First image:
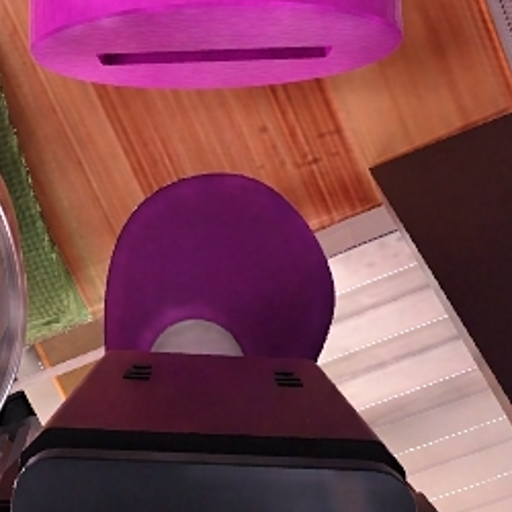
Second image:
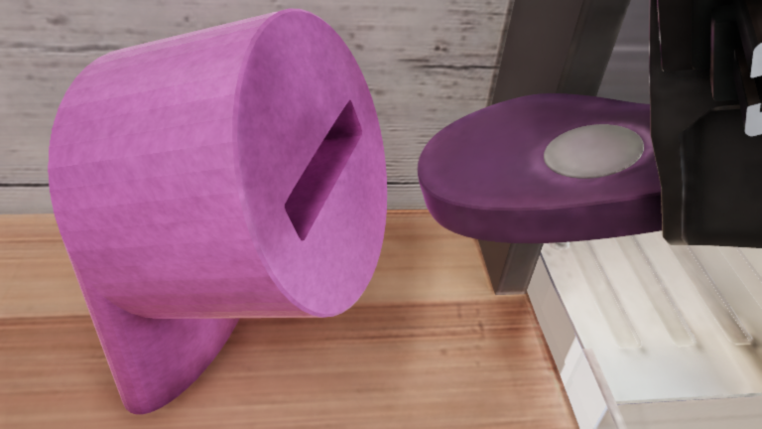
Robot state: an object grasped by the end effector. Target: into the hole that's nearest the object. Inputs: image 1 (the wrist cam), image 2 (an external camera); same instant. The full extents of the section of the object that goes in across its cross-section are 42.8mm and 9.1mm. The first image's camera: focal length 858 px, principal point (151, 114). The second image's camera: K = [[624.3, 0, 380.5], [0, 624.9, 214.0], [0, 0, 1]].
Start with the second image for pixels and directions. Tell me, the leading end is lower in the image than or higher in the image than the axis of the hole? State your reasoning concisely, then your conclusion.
Leading end at (423, 169), hole at (328, 163)
Gap along the axis ≈ 22.2 mm
Pushed straight in, it lands at (335, 179)
Its miss has a component of 16.1 px down in the image
Scale that way ≈ 4.3 px/mm
Offset = 16.1 / 4.3 = 3.7 mm
Answer: lower
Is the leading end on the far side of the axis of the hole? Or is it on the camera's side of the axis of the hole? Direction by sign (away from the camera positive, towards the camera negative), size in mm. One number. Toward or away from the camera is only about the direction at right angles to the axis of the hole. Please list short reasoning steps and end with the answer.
The second image: leading end at (423, 169), hole at (328, 163)
The first image: leading end at (218, 173), hole at (213, 55)
Let g be the gap along the axis, d the offset away from the second image's camera, and s the offset downward in the second image
s ≈ 3.7 mm
In the second image it looks 20.8 mm out along the axis: 0.88 g + 0.47 d - 0.01 s = 20.8
In the first image it looks 0.1 mm across the axis (right is positive): 0.84 d - 0.54 s = 0.1
Solving: g = 22.3 mm, d = 2.5 mm
Answer: +2.5
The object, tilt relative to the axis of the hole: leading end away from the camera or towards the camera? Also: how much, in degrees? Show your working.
If it were straight, the object would be seen about 71° from end-on
It's seen about 70° from end-on
Its tail end leans 71 - 70 = 1° towards the camera, so its leading end points away from the camera
Answer: away, 1 degree
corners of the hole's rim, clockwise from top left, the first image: (95, 53), (334, 45), (326, 57), (102, 65)
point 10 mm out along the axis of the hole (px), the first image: (215, 107)
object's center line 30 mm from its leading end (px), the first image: (218, 332)
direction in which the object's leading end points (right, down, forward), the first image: [0.01, -0.99, 0.14]
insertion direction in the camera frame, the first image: [-0.02, -0.99, 0.15]
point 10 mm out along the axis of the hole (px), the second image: (367, 159)
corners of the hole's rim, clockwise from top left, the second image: (350, 97), (363, 132), (302, 244), (282, 204)
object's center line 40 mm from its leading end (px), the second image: (616, 153)
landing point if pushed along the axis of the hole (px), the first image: (214, 60)
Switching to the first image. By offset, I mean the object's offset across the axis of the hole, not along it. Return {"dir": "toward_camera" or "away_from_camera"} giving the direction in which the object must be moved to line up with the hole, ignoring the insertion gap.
{"dir": "toward_camera"}
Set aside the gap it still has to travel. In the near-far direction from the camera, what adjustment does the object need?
Move it nearer the camera.
